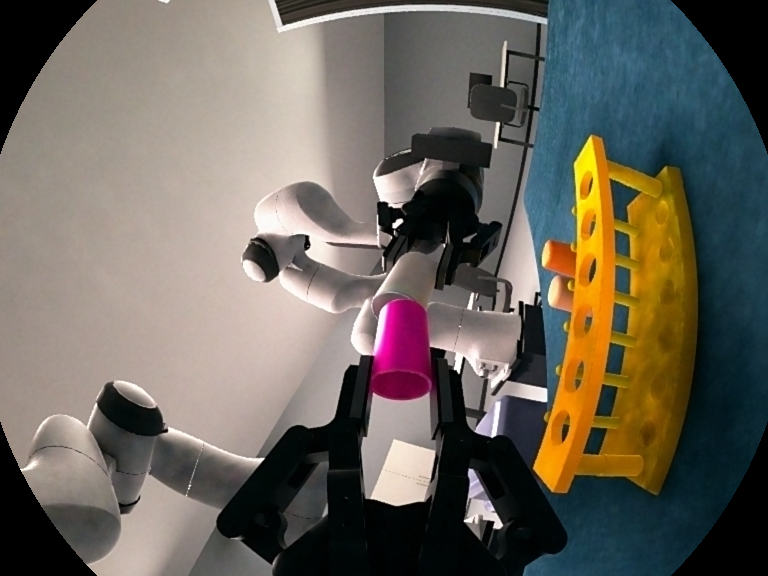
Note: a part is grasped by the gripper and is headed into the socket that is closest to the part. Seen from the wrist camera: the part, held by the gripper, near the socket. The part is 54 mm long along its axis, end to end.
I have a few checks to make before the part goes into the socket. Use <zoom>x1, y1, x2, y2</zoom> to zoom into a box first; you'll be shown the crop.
<zoom>330, 290, 510, 470</zoom>
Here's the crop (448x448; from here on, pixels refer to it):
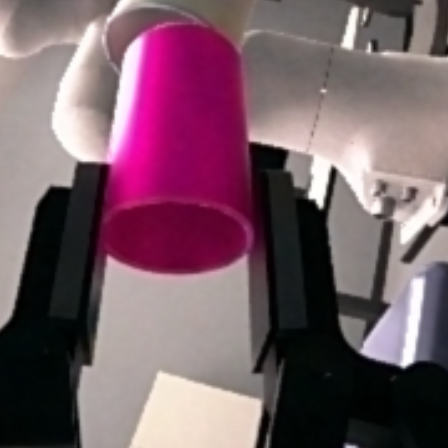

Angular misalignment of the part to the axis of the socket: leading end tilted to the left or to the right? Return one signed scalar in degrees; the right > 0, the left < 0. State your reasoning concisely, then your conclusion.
Leading end at (183, 57)
50 mm back along its center line: (177, 231)
If it were straight, that would be at (114, 219)
The difference has a component of 62.0 px to the right
At about 4.82 px/mm, that's 62.0 / 4.82 = 12.9 mm
Its back end leans asin(12.9 / 50) = 15° that way, so its leading end points to the left
Final answer: -15

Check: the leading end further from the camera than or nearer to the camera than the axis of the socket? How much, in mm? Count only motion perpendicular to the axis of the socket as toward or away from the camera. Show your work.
Leading end at (183, 57), socket at (166, 56)
Gap along the axis ≈ 3.8 mm
Pushed straight in, it lands at (187, 47)
Its miss has a component of 16.5 px nearer to the camera
Scale that way ≈ 2.63 px/mm
Offset = 16.5 / 2.63 = 6.3 mm
Final answer: 6.3 mm nearer

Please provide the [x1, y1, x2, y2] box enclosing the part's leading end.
[129, 18, 237, 93]

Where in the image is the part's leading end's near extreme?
(199, 20)

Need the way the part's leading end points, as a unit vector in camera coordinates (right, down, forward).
[0.07, -0.65, 0.75]

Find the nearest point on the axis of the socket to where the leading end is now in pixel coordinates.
(161, 66)
